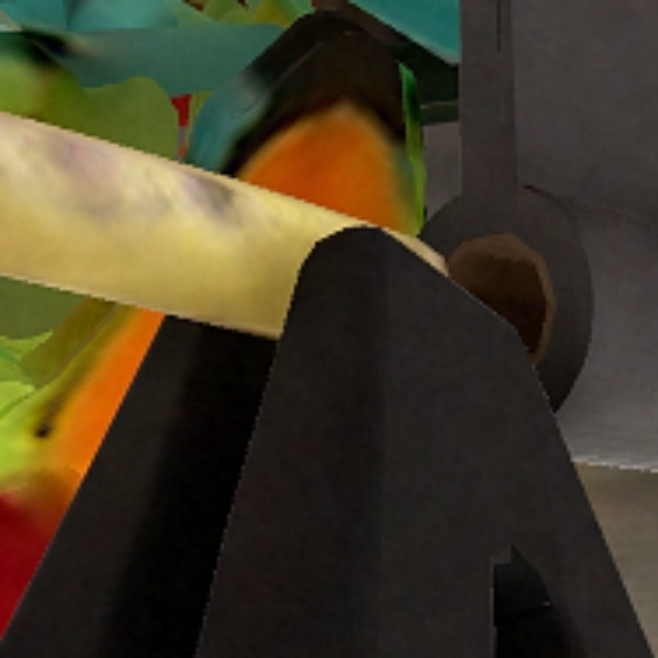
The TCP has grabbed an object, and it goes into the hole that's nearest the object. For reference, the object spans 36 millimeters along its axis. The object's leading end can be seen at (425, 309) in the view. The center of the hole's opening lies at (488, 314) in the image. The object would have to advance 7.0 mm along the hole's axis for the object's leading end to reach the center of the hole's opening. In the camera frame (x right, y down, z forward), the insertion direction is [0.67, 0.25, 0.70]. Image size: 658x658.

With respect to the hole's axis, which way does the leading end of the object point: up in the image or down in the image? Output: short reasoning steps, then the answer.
Leading end at (425, 309)
20 mm back along its center line: (119, 228)
If it were straight, that would be at (119, 254)
The difference has a component of 26.5 px up in the image
At about 23.64 px/mm, that's 26.5 / 23.64 = 1.1 mm
Its back end leans asin(1.1 / 20) = 3° that way, so its leading end points down in the image
=> down
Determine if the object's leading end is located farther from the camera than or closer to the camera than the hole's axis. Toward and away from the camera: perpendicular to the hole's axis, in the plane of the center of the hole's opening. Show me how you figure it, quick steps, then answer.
Leading end at (425, 309), hole at (488, 314)
Gap along the axis ≈ 7.0 mm
Pushed straight in, it lands at (515, 325)
Its miss has a component of 28.1 px closer to the camera
Scale that way ≈ 14.9 px/mm
Offset = 28.1 / 14.9 = 1.9 mm
=> closer
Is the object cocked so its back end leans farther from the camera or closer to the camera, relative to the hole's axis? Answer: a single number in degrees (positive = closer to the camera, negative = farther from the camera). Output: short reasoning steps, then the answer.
If it were straight, the object would be seen about 42° from end-on
It's seen about 43° from end-on
Its back end leans 43 - 42 = 1° farther from the camera, so its leading end points closer to the camera
=> -1
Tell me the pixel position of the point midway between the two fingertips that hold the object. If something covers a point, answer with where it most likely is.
(350, 298)
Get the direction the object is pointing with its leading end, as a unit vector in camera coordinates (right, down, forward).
[0.67, 0.30, 0.67]
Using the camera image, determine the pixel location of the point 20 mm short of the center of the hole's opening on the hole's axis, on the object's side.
(210, 263)
